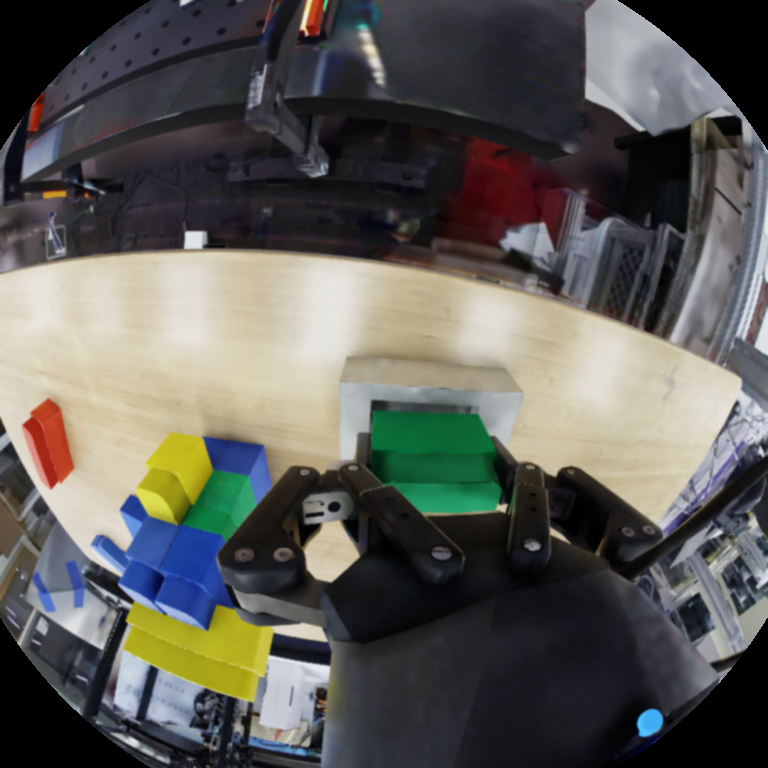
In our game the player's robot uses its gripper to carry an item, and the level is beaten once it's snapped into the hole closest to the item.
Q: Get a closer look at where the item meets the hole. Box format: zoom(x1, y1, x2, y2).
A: zoom(320, 350, 500, 530)
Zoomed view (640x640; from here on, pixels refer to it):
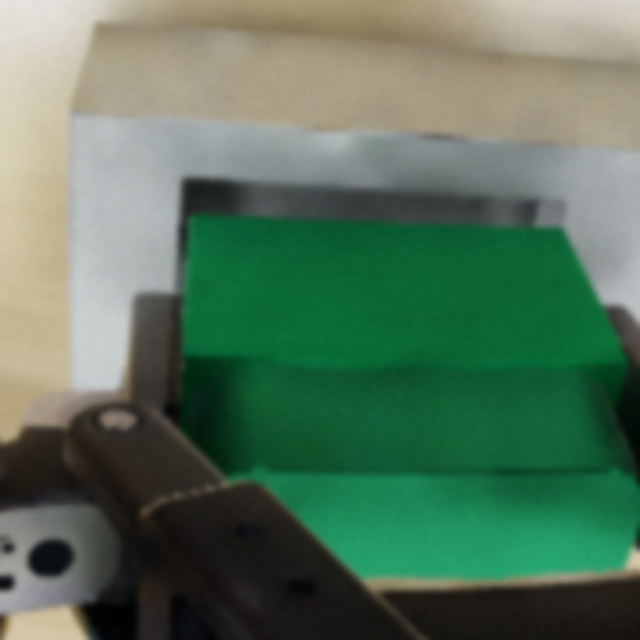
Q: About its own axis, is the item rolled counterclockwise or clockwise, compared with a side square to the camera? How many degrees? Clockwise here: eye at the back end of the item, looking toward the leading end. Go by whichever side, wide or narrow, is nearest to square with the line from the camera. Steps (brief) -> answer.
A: Across its leading end, its midline runs from [187, 293] to [548, 304]
Square to the camera, that would run from [192, 333] to [551, 263]
So it's rolled about 15° clockwise
So: Clockwise, 15°
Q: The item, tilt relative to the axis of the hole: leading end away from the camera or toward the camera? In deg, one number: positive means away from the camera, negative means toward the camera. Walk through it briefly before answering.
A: If it were straight, the item would be seen about 38° from end-on
It's seen about 35° from end-on
Its back end leans 38 - 35 = 3° toward the camera, so its leading end points away from the camera
So: 3
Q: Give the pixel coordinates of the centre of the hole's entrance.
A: [366, 273]
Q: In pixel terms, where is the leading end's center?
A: [372, 300]
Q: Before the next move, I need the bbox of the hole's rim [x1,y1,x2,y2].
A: [171, 176, 568, 355]
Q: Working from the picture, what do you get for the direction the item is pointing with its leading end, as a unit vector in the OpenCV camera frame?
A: [0.01, -0.42, 0.91]
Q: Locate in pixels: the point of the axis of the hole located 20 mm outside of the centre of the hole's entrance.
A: [378, 346]
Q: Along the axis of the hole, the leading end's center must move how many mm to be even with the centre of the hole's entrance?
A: 5.6 mm
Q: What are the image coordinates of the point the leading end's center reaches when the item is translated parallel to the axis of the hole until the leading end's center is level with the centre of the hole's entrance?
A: [369, 281]
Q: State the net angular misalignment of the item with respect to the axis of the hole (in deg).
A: 3°
